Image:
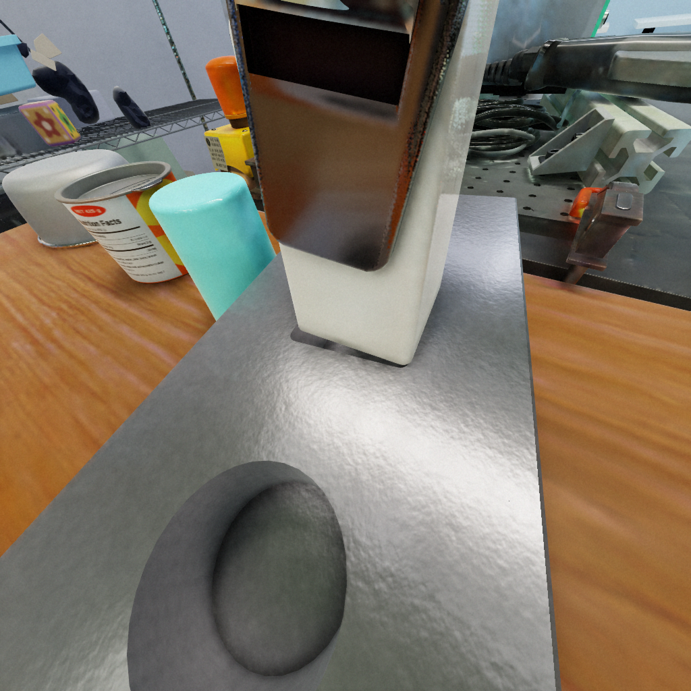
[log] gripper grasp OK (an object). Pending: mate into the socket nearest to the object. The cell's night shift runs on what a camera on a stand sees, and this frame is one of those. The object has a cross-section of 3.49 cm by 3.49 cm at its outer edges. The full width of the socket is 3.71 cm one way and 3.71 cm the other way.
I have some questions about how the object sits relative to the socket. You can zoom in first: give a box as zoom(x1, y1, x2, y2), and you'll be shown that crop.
zoom(220, 190, 490, 460)
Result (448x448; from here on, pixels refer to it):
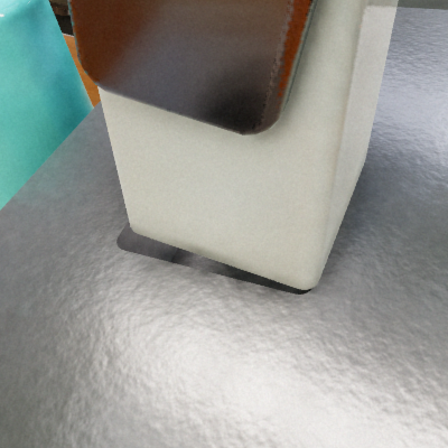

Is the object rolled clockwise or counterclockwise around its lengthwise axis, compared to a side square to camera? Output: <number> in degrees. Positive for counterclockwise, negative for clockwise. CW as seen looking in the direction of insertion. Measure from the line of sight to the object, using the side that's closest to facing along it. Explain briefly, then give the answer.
Across its lower end, its midline runs from [172, 172] to [343, 219]
Square to the camera, that would run from [162, 195] to [345, 193]
So it's rolled about 22° clockwise
Final answer: -22

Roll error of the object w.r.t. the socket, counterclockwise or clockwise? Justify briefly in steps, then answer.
Across its lower end, its midline runs from [172, 172] to [343, 219]
Matched to the socket, that would run from [168, 177] to [345, 213]
So it's rolled about 6° clockwise
Final answer: clockwise

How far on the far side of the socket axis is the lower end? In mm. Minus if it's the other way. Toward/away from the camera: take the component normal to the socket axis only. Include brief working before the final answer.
Lower end at [251, 194], socket at [236, 198]
Gap along the axis ≈ 2.7 mm
Pushed straight in, it lands at [251, 204]
Its miss has a component of 6.1 px toward the camera
Scale that way ≈ 3.56 px/mm
Offset = 6.1 / 3.56 = 1.7 mm
Final answer: -1.7

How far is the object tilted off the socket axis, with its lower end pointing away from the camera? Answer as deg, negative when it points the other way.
1

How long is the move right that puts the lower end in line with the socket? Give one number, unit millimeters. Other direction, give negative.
-2.9

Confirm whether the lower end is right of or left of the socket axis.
right
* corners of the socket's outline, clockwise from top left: [186, 131], [347, 156], [310, 298], [111, 247]
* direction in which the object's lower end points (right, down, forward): [0.08, 0.59, 0.80]
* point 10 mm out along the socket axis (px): [235, 158]
